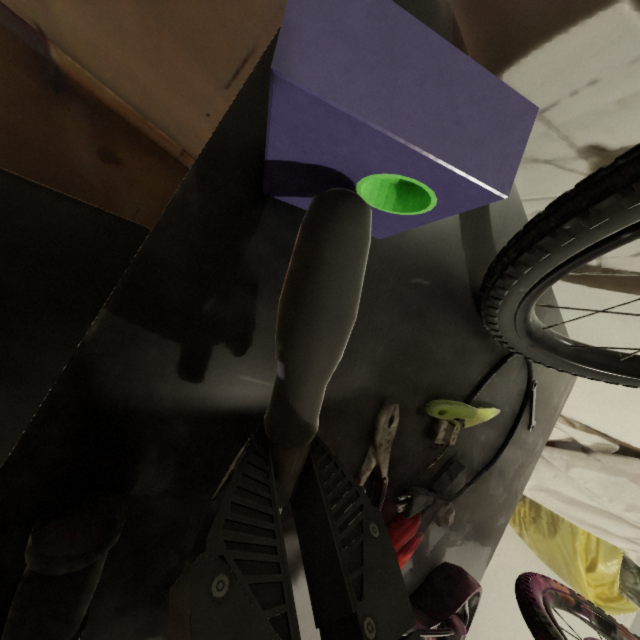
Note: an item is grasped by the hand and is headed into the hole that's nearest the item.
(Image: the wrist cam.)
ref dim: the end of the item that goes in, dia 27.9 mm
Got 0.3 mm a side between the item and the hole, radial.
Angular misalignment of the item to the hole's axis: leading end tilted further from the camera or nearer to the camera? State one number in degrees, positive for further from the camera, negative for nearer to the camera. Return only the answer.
0
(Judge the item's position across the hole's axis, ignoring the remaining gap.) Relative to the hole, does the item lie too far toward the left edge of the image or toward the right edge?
It lies too far toward the left edge.
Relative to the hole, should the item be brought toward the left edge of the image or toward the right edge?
It should be brought toward the right edge.
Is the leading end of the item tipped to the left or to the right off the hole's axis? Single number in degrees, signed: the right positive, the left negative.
-1
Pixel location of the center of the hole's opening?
(394, 197)
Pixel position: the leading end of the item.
(345, 195)
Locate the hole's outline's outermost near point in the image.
(403, 179)
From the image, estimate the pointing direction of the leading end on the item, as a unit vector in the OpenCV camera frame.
[0.26, -0.96, -0.09]
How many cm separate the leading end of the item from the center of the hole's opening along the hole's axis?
0.50 cm
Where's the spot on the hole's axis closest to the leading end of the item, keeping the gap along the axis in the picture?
(390, 209)
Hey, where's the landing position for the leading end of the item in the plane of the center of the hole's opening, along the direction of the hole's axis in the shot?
(349, 183)
